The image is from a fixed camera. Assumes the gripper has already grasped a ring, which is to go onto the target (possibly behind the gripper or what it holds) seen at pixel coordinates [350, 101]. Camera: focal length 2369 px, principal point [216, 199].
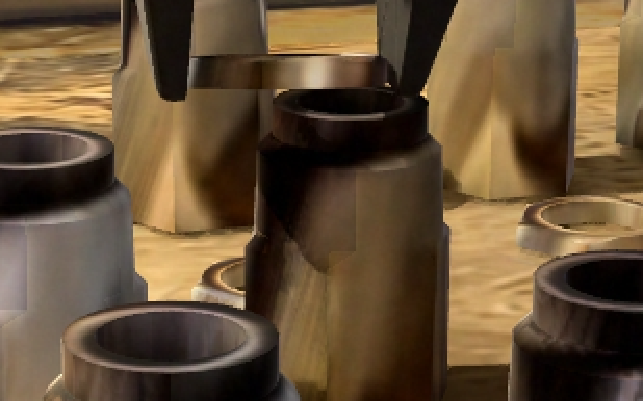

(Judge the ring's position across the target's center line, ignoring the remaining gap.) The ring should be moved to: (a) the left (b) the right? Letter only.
b

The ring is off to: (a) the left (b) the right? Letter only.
a

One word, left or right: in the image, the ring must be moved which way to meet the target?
right

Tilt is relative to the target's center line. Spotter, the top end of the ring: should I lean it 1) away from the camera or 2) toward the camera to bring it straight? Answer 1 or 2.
2

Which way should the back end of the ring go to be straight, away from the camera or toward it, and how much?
Toward the camera, 12 degrees.

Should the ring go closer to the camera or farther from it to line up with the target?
Farther
